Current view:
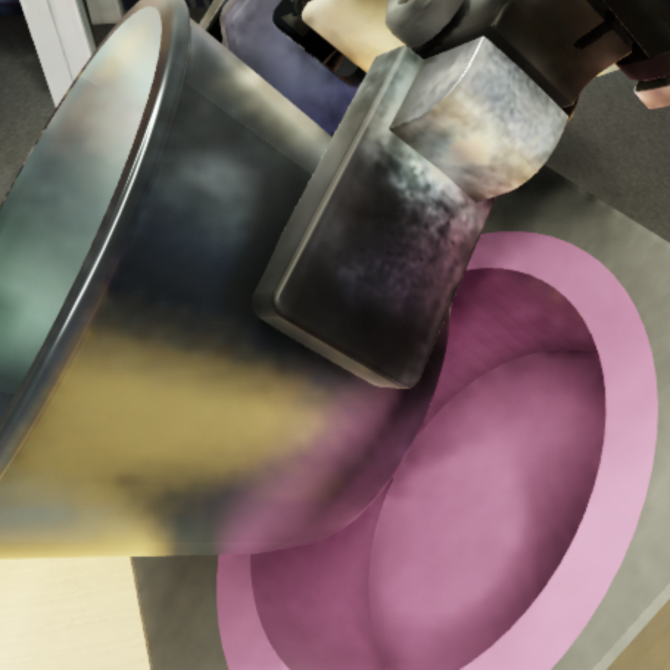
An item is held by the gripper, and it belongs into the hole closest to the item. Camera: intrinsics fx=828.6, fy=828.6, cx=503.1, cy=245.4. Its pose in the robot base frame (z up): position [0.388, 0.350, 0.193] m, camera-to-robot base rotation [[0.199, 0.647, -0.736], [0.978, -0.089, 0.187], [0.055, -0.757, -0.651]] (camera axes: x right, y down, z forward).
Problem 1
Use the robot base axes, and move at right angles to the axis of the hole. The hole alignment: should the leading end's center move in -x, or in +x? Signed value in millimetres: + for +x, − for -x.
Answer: 14.3
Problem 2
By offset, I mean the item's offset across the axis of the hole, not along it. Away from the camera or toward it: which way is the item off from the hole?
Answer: away
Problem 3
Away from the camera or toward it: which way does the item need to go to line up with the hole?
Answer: toward
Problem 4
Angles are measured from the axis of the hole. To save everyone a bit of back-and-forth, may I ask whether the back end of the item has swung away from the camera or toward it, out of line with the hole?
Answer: Away
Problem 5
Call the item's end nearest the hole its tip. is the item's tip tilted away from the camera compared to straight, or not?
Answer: no
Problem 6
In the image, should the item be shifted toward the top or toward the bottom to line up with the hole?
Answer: Toward the bottom
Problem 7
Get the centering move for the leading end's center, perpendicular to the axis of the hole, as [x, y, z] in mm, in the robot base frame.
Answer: [14.3, 3.0, 2.5]
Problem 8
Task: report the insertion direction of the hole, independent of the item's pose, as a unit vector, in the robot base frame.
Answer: [0.01, 0.61, -0.79]
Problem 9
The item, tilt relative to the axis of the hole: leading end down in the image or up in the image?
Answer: Up
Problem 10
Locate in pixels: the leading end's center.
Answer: (345, 370)
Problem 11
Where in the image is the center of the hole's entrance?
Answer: (411, 453)
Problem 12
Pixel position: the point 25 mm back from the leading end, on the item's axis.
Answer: (209, 321)
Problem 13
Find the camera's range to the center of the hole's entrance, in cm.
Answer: 14.0 cm
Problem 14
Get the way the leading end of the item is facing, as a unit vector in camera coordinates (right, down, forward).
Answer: [0.71, 0.39, 0.58]
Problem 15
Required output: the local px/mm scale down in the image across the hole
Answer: 6.3
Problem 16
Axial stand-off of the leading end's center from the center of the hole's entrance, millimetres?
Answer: 10.4 mm
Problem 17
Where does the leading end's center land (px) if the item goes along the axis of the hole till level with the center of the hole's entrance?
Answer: (385, 397)
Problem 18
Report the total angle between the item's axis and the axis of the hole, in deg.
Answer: 13.2
